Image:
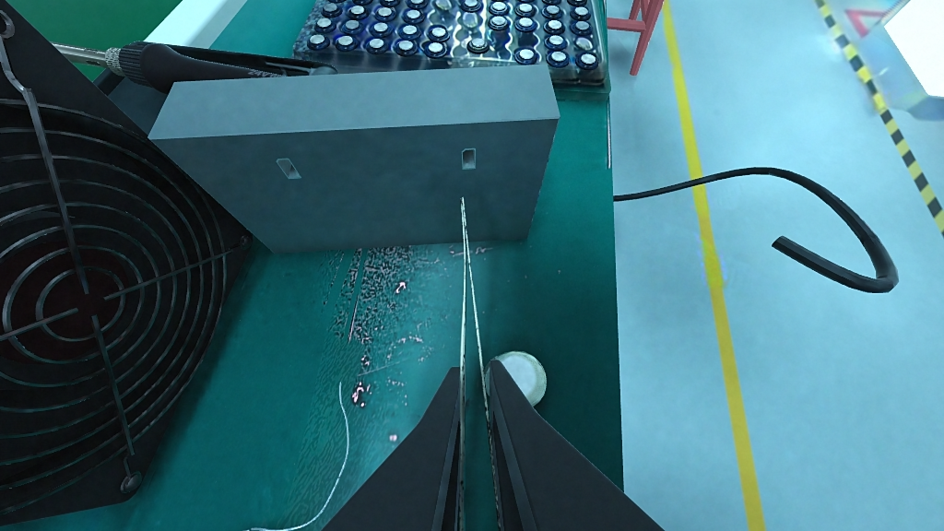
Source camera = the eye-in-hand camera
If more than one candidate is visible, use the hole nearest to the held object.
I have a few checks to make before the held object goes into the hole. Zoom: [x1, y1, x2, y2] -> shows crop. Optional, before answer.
[410, 120, 570, 280]
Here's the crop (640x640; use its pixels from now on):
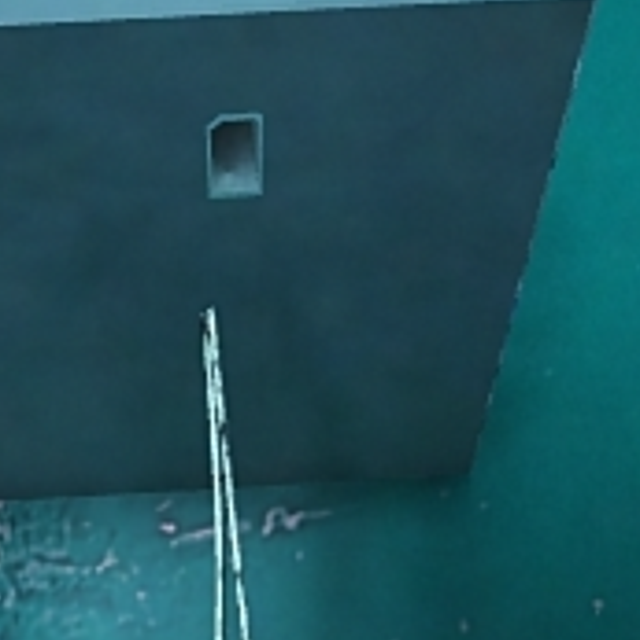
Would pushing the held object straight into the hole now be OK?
No. Tilt the held object's back end 16.4° closer to the camera, pivoting on its leading end. Turn it 2.1° clockwise, as seen from its back end. Move the held object 3.4 mm right. Then guide it straight in.
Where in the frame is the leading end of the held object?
(208, 320)
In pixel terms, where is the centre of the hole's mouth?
(234, 157)
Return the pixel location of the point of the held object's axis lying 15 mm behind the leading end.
(218, 486)
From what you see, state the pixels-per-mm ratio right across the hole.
10.7
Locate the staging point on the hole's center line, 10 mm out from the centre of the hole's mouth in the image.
(241, 240)
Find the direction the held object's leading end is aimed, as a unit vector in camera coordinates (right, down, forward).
[-0.06, -0.98, 0.17]
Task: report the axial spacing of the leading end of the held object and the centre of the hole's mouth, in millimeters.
19.1
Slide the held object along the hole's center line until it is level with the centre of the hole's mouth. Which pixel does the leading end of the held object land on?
(198, 156)
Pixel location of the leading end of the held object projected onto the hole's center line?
(247, 320)
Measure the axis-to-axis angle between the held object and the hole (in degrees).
16.5
